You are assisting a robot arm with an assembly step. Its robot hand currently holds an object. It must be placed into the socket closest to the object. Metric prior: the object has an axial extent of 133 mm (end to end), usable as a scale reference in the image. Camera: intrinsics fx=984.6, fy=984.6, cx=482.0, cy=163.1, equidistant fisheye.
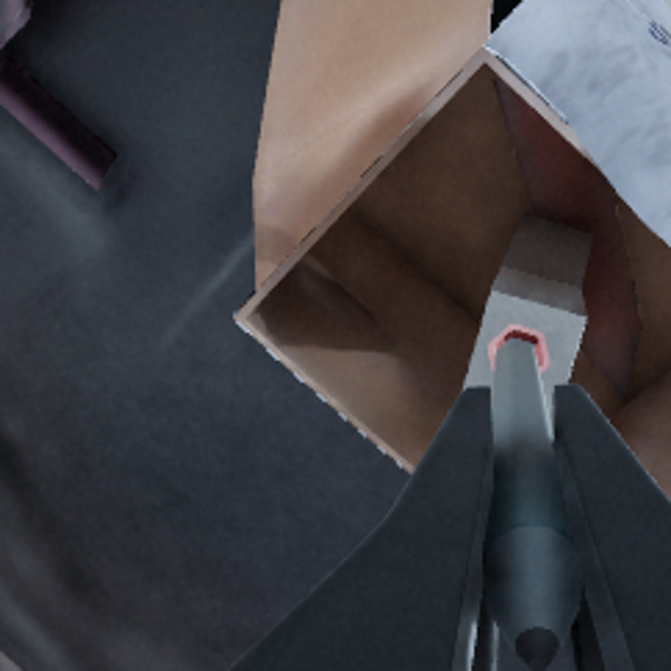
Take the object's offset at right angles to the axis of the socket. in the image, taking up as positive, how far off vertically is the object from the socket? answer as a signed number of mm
+2.4 mm

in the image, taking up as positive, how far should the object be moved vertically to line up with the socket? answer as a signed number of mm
-2.4 mm

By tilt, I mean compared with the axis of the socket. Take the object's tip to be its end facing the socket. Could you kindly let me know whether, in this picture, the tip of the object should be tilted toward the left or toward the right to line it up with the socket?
The tip should be tilted toward the right.

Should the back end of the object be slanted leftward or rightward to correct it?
It should be slanted leftward.

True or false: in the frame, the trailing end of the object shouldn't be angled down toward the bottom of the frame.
False

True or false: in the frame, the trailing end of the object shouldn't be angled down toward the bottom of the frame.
False
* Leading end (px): (516, 358)
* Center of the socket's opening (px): (518, 355)
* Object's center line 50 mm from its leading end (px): (520, 411)
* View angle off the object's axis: 9.3°

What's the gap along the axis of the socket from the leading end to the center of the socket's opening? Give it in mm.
Unclear when looking along the axis: about 4 to 27 mm. A side view would settle it.
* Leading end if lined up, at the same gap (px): (516, 370)
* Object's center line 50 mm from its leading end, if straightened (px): (504, 424)
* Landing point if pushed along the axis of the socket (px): (518, 344)
